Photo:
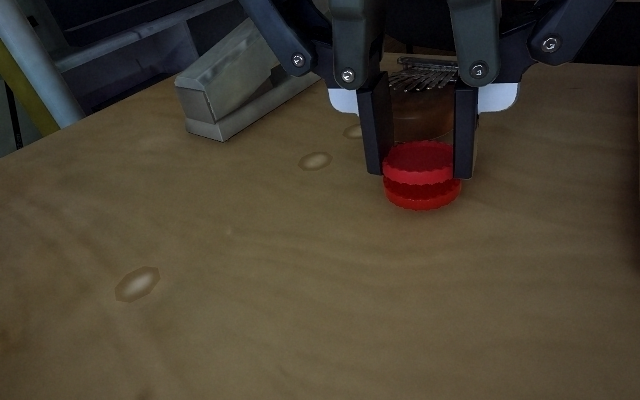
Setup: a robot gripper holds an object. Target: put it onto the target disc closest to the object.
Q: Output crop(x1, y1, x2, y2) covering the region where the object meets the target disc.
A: crop(350, 70, 520, 240)
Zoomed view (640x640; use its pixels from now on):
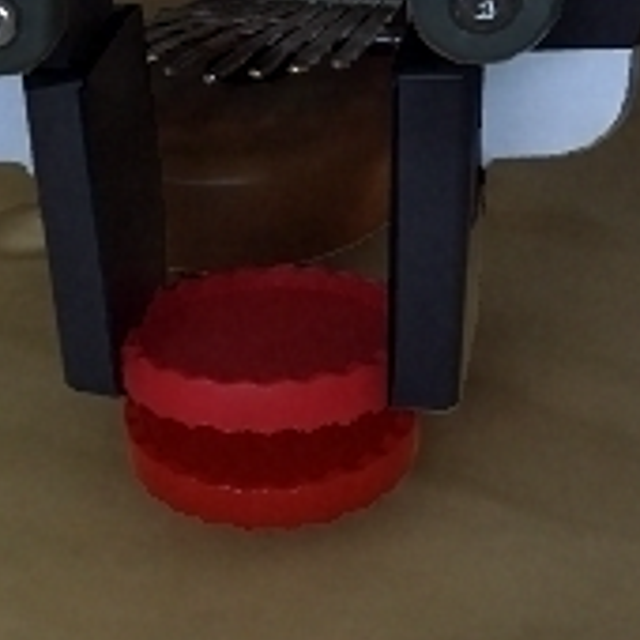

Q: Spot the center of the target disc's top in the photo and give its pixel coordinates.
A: [267, 399]

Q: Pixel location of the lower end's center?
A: [266, 369]

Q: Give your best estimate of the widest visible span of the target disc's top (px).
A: 294

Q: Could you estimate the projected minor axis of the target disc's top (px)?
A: 164

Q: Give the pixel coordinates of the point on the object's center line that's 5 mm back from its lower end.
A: [265, 327]

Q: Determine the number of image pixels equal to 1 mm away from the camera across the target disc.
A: 5.2

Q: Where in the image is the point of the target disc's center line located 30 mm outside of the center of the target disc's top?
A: [257, 152]

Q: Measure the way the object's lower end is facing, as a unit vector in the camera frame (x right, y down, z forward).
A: [0.14, 0.87, 0.48]

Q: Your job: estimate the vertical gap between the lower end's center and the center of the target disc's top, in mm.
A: 4.2

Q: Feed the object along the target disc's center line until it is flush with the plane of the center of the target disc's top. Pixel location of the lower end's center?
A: [267, 400]

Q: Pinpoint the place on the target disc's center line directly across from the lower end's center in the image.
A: [266, 367]

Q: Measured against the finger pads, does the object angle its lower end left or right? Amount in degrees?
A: 0 degrees

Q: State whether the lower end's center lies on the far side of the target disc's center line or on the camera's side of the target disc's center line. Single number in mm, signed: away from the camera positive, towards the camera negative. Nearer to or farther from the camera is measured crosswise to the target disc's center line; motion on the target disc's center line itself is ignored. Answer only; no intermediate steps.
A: -0.3

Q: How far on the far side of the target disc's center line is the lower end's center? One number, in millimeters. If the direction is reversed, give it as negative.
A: -0.3

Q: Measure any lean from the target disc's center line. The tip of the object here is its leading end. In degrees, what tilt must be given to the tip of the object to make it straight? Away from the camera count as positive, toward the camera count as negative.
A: +9°

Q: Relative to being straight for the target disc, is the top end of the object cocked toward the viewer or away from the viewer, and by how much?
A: Away from the viewer, 9°
